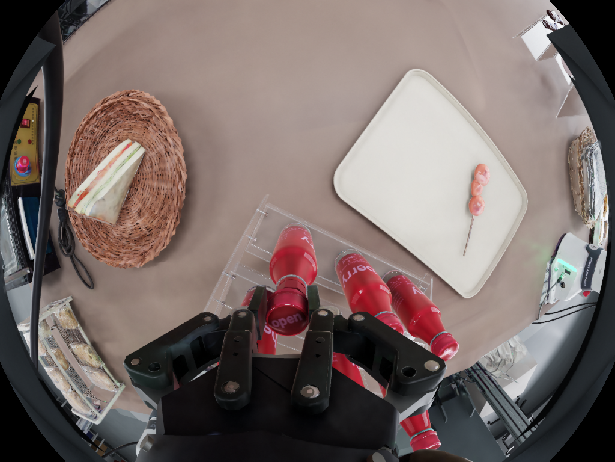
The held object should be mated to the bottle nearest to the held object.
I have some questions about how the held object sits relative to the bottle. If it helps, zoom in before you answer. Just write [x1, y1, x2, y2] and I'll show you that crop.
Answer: [240, 250, 340, 350]
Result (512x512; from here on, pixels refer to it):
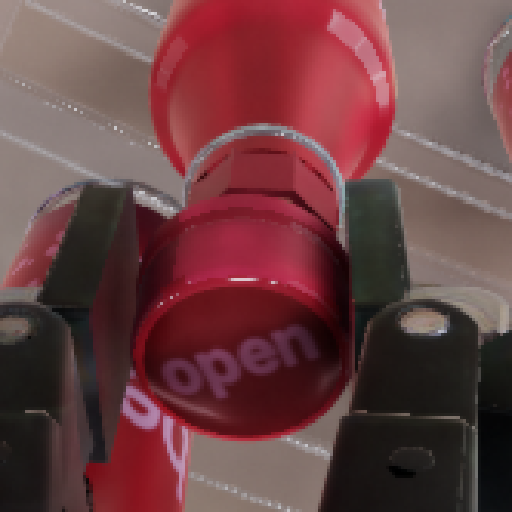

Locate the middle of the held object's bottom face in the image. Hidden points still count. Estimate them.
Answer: (245, 285)

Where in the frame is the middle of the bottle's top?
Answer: (259, 256)

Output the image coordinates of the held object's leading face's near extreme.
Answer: (253, 194)

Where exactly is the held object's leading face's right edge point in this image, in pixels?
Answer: (353, 293)

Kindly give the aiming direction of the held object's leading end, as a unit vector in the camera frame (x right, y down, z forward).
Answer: [-0.04, -0.28, 0.96]

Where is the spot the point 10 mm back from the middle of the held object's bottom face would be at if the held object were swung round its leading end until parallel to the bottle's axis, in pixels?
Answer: (242, 325)

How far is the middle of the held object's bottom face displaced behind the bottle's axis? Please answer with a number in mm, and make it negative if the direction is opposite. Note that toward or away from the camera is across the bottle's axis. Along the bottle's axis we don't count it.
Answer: -2.8

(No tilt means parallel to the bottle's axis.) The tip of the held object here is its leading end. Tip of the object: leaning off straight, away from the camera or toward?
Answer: Toward

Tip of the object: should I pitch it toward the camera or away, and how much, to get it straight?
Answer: Away, 3.8°

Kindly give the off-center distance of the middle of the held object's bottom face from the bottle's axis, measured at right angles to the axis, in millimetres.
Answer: 3.2 mm

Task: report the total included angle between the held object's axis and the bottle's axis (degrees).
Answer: 4.0°
